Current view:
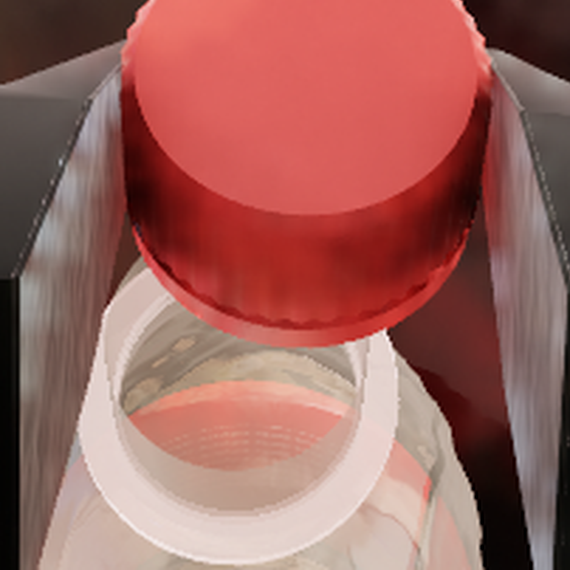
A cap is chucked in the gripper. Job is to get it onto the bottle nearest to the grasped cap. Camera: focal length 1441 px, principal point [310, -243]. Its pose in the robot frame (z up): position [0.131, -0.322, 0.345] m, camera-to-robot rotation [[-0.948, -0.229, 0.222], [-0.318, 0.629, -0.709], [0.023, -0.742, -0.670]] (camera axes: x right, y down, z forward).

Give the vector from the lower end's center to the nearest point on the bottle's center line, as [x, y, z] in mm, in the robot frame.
[4.2, 5.4, 0.0]
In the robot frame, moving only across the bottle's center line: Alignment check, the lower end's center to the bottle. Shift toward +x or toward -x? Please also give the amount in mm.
4 mm +x
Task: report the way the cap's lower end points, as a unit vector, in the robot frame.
[0.01, 0.00, -1.00]
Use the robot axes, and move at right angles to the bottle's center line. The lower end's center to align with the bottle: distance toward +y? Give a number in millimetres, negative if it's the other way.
5
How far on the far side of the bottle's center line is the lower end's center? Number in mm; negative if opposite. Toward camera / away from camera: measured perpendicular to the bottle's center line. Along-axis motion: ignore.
4
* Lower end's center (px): [301, 179]
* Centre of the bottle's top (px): [238, 384]
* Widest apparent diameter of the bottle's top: 328 px
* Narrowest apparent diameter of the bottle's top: 317 px
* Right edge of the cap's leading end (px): [474, 179]
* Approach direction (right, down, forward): [-0.02, 0.74, 0.67]
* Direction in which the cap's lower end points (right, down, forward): [-0.03, 0.74, 0.67]
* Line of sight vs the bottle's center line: 24°
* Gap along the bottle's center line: 32 mm
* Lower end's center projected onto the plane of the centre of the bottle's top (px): [295, 348]
